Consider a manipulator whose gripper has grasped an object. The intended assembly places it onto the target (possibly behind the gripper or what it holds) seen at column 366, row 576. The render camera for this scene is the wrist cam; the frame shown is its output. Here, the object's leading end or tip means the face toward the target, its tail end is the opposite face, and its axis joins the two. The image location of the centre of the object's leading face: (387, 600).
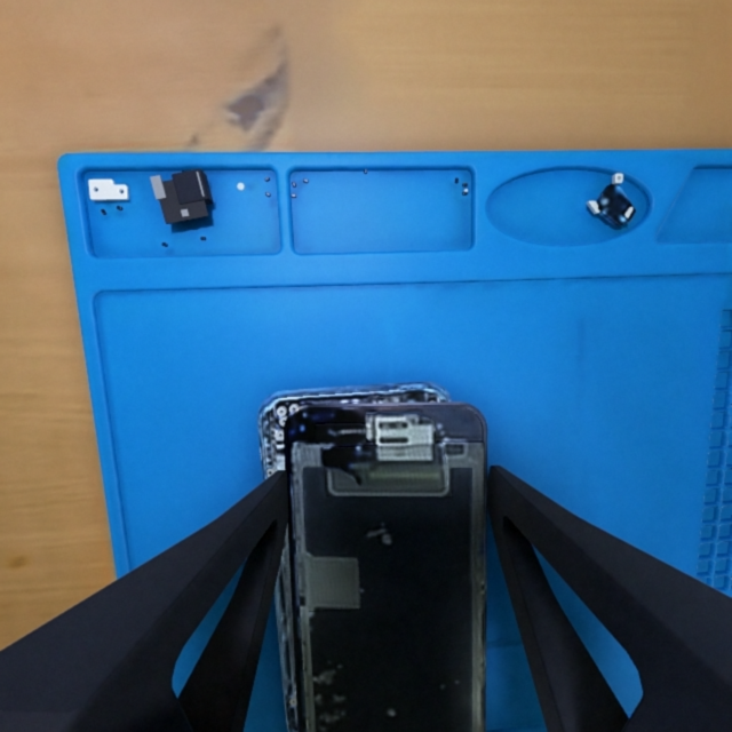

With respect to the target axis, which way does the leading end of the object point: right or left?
Right

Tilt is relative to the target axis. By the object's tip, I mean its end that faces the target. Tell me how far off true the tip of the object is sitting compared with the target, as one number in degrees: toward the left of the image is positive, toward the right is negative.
-8°

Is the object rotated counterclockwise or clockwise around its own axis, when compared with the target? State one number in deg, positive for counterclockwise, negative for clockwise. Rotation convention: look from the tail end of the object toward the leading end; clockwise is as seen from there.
-1

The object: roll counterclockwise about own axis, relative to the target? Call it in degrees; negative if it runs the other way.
-1

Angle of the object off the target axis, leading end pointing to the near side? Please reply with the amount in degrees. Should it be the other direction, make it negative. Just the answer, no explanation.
-2

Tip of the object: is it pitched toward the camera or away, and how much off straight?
Away, 2°

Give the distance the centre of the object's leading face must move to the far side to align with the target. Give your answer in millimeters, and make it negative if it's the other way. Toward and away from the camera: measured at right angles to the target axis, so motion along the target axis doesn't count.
-4.1

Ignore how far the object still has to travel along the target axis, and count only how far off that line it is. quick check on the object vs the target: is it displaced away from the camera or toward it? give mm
away from the camera, 4.1 mm

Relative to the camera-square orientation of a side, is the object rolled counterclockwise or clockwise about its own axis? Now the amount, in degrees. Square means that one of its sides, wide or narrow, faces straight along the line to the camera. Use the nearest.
2° counterclockwise

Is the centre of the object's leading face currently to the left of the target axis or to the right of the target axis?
Right

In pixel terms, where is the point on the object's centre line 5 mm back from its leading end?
(386, 612)

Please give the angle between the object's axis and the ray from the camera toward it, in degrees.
40

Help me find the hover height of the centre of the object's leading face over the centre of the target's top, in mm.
7.6

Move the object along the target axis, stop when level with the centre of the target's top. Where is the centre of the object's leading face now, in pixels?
(384, 583)
